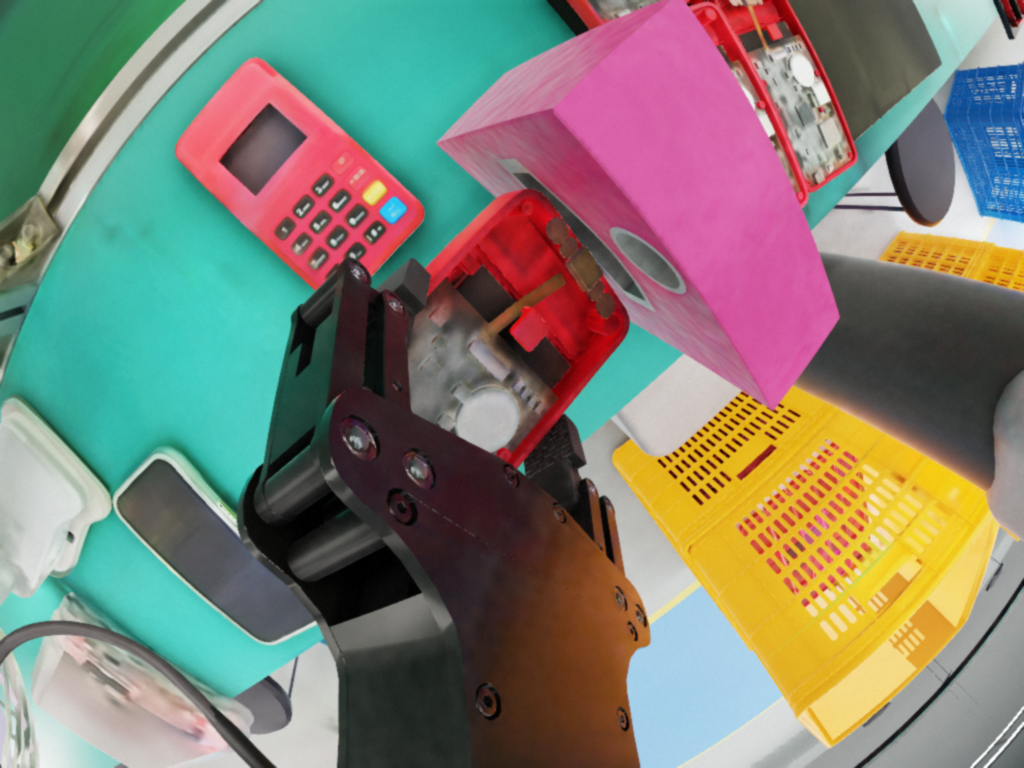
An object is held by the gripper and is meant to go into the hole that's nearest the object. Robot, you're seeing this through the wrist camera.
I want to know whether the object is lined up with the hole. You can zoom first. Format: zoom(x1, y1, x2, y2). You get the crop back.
zoom(230, 60, 670, 500)
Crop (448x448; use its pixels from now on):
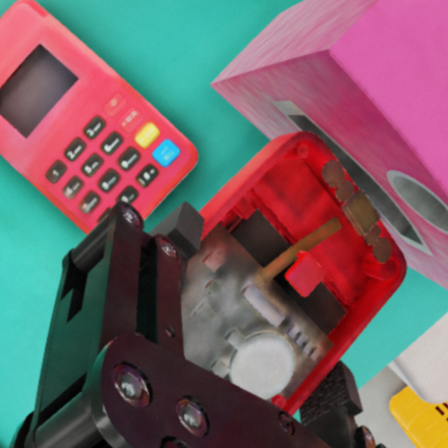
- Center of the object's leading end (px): [358, 200]
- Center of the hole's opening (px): [365, 183]
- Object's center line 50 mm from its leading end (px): [252, 321]
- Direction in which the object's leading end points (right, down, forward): [0.64, -0.76, 0.12]
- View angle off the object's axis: 65 degrees
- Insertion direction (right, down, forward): [0.65, -0.75, -0.12]
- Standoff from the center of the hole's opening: 6.3 mm
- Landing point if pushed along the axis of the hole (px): [371, 185]

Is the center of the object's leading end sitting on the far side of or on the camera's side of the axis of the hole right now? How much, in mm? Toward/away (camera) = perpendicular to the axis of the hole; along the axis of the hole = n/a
Camera's side, 4.3 mm

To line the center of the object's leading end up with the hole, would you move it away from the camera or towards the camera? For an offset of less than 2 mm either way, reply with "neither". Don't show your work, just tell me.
Away

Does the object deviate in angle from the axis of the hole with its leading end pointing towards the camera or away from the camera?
Away

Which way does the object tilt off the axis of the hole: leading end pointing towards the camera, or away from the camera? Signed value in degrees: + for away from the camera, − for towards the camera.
14
